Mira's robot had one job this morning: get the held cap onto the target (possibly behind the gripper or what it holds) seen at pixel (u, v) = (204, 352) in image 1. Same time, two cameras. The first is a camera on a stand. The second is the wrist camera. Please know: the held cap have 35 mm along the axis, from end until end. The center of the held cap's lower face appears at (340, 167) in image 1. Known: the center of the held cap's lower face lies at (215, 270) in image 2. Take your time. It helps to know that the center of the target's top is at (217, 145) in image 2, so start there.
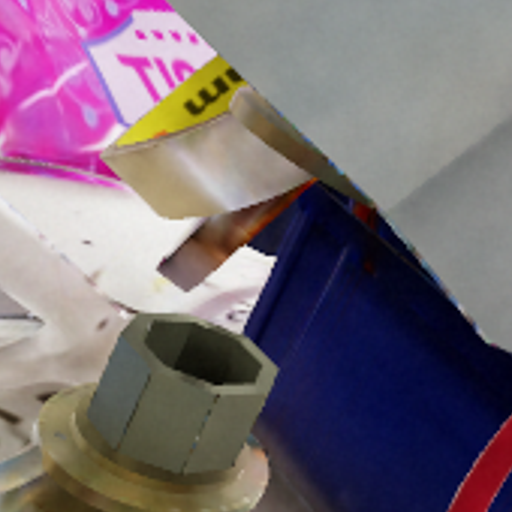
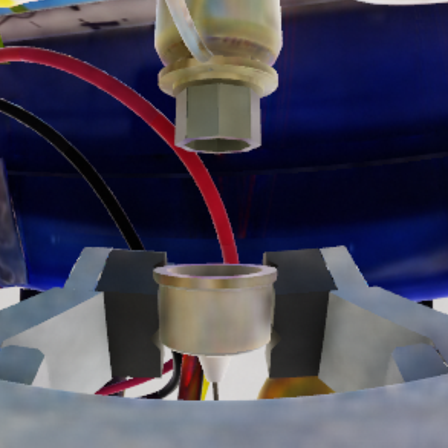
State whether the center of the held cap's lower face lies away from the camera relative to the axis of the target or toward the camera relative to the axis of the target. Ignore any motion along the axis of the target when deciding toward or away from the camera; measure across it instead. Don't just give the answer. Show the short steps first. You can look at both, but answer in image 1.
Image 1: leading end at (340, 167), target at (204, 352)
Image 2: leading end at (215, 270), target at (217, 145)
Let g be the gap along the axis, d the offset away from image 1's camera, and s the offset to the right in image 1
s ≈ 3.6 mm
In image 1 it looks 18.6 mm out along the axis: 0.9 g + 0.44 d - 0.01 s = 18.6
In image 2 it looks -0.2 mm across the axis (right is positive): 0.92 d - 0.38 s = -0.2
Solving: g = 20.1 mm, d = 1.3 mm
Answer: Away
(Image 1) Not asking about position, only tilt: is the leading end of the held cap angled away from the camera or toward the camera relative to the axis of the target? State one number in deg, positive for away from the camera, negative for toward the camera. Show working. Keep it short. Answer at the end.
If it were straight, the held cap would be seen about 78° from end-on
It's seen about 81° from end-on
Its back end leans 81 - 78 = 3° away from the camera, so its leading end points toward the camera
Answer: -3
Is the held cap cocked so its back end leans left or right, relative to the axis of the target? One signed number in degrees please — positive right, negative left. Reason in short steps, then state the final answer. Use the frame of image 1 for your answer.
Leading end at (340, 167)
10 mm back along its center line: (399, 65)
If it were straight, that would be at (391, 61)
The difference has a component of 9.9 px right
At about 12.68 px/mm, that's 9.9 / 12.68 = 0.8 mm
Its back end leans asin(0.8 / 10) = 5° that way, so its leading end points left
Answer: 5
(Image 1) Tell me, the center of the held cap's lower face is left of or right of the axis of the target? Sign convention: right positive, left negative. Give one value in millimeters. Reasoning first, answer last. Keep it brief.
Leading end at (340, 167), target at (204, 352)
Gap along the axis ≈ 20.1 mm
Pushed straight on, it lands at (246, 362)
Its miss has a component of 42.8 px right
Scale that way ≈ 11.83 px/mm
Offset = 42.8 / 11.83 = 3.6 mm
Answer: 3.6
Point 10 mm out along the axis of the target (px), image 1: (249, 255)
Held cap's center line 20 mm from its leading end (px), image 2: (214, 384)
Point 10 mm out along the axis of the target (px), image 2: (217, 207)
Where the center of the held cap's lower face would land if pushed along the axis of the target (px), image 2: (216, 150)
